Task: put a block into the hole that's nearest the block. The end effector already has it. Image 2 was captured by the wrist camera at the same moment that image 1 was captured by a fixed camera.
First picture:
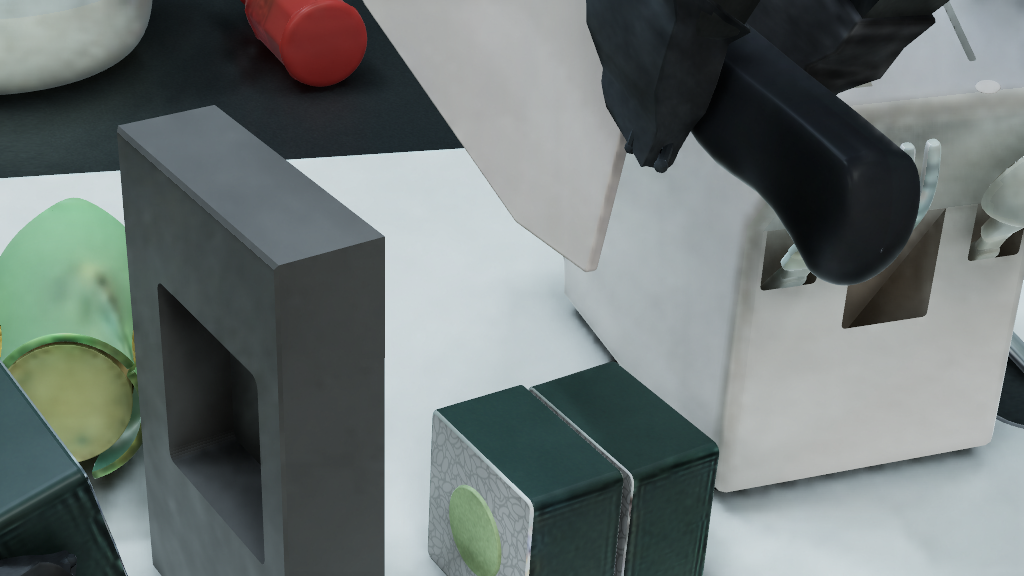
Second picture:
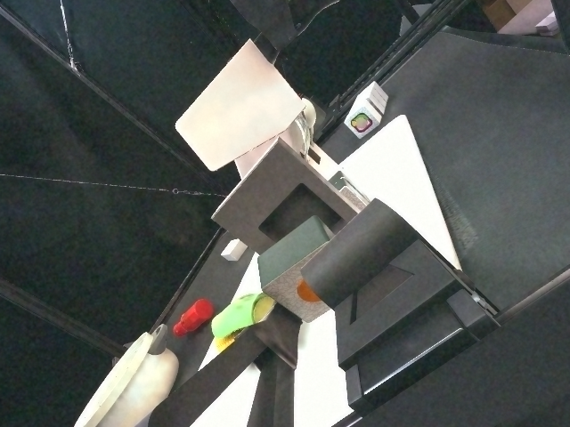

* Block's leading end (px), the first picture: [69, 472]
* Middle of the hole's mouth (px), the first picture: [210, 421]
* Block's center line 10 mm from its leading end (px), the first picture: [16, 503]
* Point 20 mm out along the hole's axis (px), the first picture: [101, 456]
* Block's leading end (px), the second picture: [305, 255]
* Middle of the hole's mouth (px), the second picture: [302, 226]
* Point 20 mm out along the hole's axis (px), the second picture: [304, 242]
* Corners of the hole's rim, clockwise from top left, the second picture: [301, 181], [349, 223], [304, 265], [257, 228]
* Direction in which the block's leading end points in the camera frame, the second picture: [-0.19, -0.52, 0.83]
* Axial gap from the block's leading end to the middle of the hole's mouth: 24.5 mm
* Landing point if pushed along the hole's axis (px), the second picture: [303, 233]
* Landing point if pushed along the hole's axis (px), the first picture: [202, 430]
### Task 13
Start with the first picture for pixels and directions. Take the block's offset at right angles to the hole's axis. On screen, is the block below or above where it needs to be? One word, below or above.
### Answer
below
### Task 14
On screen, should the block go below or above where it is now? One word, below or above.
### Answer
above
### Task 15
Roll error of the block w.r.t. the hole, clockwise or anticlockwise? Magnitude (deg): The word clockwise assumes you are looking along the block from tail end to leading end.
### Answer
Clockwise, 9°
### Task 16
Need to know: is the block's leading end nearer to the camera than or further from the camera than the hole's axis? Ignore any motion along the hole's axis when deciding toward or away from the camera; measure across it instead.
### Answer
Further
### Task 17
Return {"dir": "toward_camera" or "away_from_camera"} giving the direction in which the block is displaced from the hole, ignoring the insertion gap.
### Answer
{"dir": "away_from_camera"}
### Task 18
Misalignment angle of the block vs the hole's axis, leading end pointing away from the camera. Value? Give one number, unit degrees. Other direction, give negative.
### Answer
-8
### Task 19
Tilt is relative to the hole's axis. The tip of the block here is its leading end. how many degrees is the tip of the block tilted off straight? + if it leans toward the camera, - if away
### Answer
+8°
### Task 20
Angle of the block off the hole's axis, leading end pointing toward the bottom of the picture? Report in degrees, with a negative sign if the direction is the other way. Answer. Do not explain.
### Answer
-13
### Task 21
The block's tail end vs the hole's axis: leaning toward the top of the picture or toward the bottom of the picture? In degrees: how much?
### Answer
Down, 13°
